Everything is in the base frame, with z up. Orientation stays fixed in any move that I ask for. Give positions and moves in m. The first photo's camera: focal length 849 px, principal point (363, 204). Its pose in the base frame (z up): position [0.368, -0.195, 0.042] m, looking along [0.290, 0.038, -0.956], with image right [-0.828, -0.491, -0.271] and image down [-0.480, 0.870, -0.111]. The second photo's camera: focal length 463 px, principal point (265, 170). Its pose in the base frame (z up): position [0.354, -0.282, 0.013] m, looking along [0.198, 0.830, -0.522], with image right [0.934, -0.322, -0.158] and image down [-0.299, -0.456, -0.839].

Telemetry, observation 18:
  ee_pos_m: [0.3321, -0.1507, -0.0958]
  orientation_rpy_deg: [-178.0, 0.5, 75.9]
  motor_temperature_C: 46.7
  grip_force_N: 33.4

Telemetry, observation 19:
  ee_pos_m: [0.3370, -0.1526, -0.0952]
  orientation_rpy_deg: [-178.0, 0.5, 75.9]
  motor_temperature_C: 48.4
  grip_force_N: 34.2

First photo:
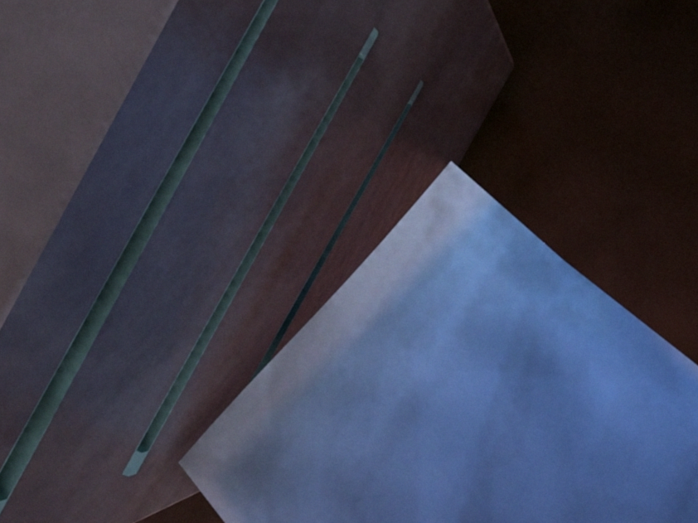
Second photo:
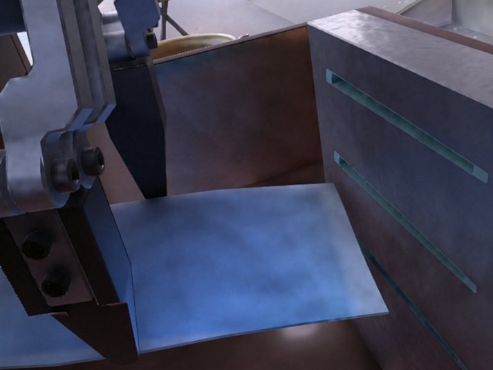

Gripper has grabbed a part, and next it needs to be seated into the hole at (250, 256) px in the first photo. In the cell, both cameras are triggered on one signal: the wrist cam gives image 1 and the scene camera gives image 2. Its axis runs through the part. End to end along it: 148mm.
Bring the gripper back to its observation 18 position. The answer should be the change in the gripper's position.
[-0.0049, 0.0019, -0.0006]
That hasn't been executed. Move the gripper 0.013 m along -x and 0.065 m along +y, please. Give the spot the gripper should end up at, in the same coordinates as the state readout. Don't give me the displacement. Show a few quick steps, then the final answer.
Now at [0.3370, -0.1526, -0.0952]
Move by [-0.0130, 0.0650, 0.0000]
x: 0.3370 - 0.0130 = 0.3240
y: -0.1526 + 0.0650 = -0.0876
z: -0.0952 + 0.0000 = -0.0952
Answer: [0.3240, -0.0876, -0.0952]
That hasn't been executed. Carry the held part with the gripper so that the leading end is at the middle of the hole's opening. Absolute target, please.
[0.3467, -0.1575, -0.0835]
